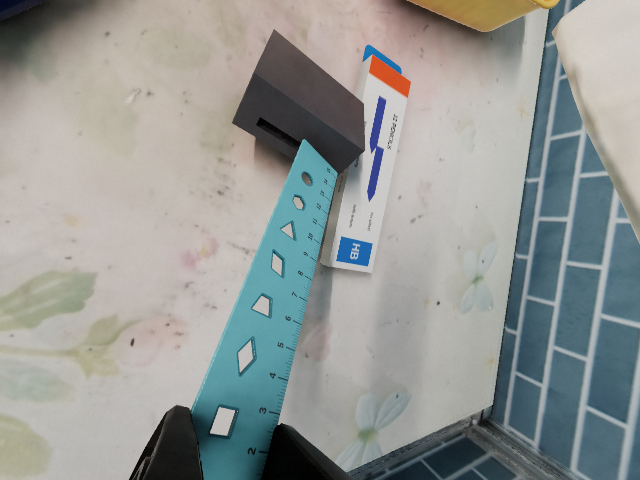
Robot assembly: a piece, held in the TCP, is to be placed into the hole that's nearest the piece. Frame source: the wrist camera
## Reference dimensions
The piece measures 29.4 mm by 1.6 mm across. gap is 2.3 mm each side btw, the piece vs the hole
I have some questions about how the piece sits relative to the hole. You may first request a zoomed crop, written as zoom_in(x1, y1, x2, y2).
zoom_in(160, 60, 420, 320)
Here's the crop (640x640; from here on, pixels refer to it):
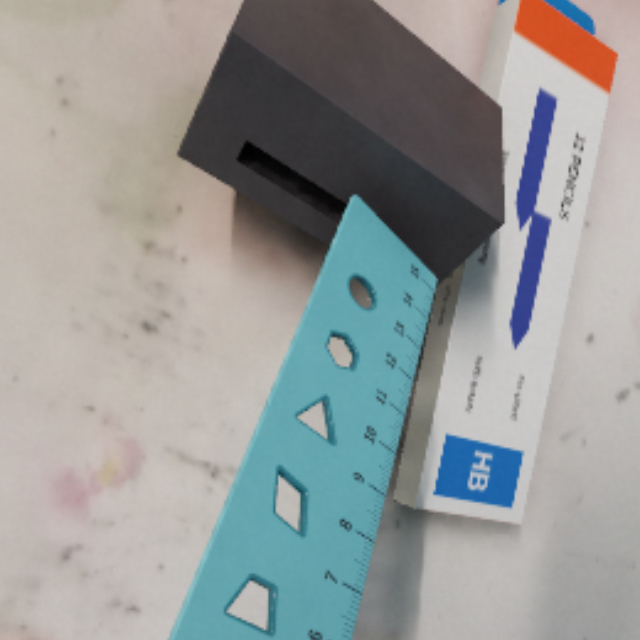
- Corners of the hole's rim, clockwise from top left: (246, 140), (369, 218), (356, 234), (235, 160)
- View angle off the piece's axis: 37.2°
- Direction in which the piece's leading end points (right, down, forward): [0.19, -0.80, 0.57]
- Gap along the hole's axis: 11.0 mm
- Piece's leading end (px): (396, 239)
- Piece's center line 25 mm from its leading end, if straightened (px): (387, 314)
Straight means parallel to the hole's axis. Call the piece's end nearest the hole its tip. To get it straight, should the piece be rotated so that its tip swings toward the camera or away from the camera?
Toward the camera
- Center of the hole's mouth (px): (305, 190)
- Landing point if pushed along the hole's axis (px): (399, 210)
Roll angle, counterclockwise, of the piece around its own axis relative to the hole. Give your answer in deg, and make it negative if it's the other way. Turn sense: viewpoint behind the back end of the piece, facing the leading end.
-10.8
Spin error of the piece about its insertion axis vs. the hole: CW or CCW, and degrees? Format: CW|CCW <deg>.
CW 10.8
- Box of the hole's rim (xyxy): [235, 140, 369, 234]
